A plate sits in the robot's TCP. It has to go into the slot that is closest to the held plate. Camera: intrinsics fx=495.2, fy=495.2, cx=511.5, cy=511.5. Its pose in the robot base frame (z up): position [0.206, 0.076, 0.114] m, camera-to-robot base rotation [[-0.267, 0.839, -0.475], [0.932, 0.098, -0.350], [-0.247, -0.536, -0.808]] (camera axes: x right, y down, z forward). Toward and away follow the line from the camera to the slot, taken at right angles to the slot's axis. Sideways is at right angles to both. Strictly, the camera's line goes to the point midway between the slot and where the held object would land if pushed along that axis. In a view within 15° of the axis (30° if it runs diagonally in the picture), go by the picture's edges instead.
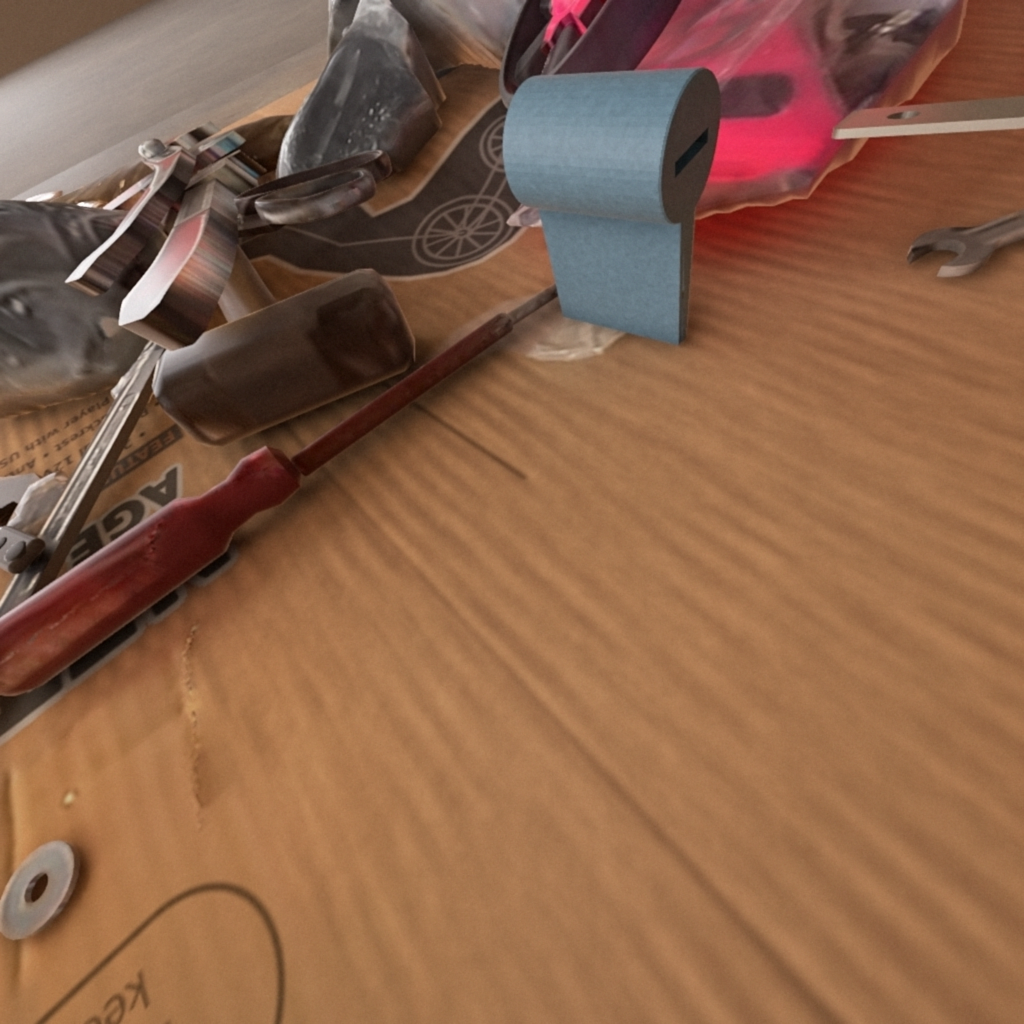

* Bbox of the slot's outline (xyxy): [674, 126, 708, 178]
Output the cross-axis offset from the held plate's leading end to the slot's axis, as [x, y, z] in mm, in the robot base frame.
[2.3, -0.9, -5.3]
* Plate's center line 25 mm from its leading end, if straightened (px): [985, 125]
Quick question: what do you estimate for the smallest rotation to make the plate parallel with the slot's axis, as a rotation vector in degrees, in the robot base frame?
[-4, 1, -1]
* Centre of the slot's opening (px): [691, 152]
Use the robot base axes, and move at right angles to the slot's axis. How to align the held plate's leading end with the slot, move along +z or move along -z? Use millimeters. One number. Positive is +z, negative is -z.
-5.3
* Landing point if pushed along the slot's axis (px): [697, 123]
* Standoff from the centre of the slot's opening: 32.9 mm
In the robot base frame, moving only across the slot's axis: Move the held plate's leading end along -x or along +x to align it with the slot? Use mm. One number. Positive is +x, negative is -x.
2.3
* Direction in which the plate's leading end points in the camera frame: [-0.76, -0.35, 0.55]
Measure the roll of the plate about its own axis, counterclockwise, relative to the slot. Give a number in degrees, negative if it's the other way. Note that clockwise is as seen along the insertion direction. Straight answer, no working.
-11
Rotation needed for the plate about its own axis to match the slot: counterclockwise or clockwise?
Counterclockwise
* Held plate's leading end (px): [841, 124]
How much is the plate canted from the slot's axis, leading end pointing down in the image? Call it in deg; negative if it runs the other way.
4
